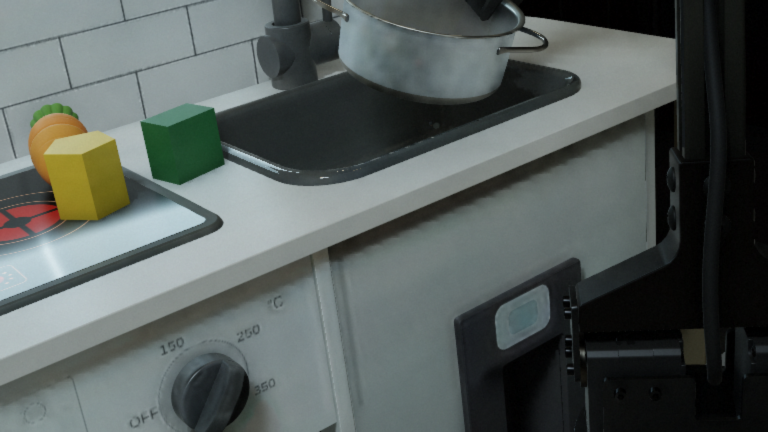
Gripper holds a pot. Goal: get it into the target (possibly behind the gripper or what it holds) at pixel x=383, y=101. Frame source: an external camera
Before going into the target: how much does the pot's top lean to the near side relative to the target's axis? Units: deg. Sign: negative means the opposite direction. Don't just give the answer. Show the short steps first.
If it were straight, the pot would be seen about 74° from end-on
It's seen about 68° from end-on
Its top leans 74 - 68 = 6° to the near side, so its bottom points to the far side
So: 6
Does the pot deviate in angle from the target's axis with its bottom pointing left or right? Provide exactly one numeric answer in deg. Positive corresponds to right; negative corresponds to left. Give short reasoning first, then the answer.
Bottom at (418, 74)
50 mm back along its center line: (432, 3)
If it were straight, that would be at (410, 0)
The difference has a component of 21.0 px right
At about 1.54 px/mm, that's 21.0 / 1.54 = 13.6 mm
Its top leans asin(13.6 / 50) = 16° that way, so its bottom points left
So: -16
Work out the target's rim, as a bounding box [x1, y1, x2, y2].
[182, 45, 586, 180]
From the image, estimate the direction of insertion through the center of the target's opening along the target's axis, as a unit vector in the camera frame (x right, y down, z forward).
[0.12, 0.91, 0.40]
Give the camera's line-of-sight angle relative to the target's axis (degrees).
73°
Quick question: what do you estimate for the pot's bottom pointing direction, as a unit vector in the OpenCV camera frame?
[-0.16, 0.85, 0.50]
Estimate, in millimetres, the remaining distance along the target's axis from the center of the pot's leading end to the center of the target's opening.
19.7 mm
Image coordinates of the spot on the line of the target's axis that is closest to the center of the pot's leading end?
(380, 74)
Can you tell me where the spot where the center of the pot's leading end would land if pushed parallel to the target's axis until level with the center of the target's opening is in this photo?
(421, 102)
